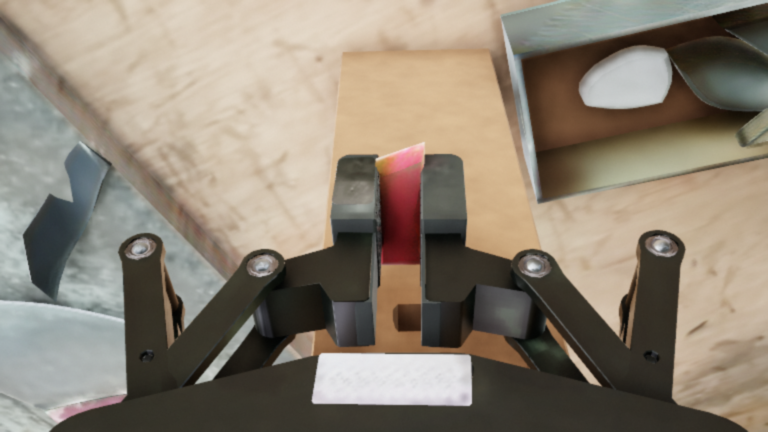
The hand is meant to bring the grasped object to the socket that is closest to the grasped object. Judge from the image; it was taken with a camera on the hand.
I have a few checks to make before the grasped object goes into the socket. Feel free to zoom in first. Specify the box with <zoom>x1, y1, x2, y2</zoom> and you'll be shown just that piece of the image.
<zoom>290, 120, 540, 370</zoom>
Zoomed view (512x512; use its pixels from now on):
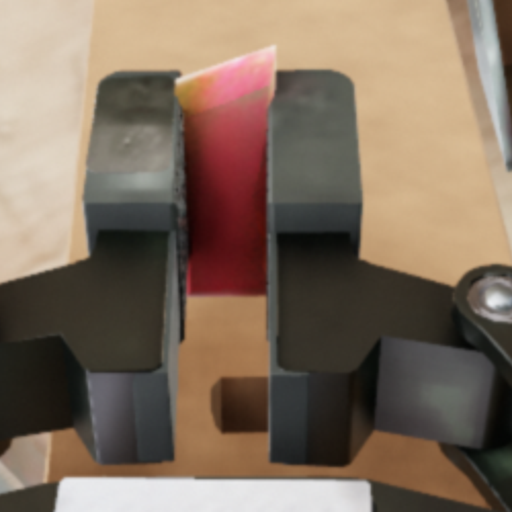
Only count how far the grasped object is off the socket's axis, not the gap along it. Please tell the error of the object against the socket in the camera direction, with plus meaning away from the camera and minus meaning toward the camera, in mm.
+4.4 mm
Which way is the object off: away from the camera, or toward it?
away
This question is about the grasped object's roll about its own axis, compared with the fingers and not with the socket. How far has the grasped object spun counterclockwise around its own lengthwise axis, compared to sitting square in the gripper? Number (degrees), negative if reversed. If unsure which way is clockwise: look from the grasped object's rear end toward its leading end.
0
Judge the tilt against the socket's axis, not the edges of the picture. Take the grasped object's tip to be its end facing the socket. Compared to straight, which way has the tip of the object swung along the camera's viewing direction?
Toward the camera
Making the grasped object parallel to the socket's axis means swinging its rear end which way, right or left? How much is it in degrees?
0 degrees
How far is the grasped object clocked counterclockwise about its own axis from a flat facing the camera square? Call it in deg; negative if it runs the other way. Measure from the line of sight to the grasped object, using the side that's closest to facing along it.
-2
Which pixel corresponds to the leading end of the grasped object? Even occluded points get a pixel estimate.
(228, 290)
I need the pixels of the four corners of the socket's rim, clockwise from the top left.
(210, 377), (325, 375), (331, 431), (210, 433)
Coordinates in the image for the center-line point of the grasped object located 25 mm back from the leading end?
(223, 75)
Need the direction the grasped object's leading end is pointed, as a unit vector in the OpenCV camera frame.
[0.03, 0.81, 0.59]
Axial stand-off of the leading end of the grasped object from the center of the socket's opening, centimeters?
1.17 cm
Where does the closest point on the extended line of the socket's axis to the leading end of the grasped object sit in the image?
(270, 320)
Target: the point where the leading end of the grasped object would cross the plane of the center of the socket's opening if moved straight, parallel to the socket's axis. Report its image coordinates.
(229, 373)
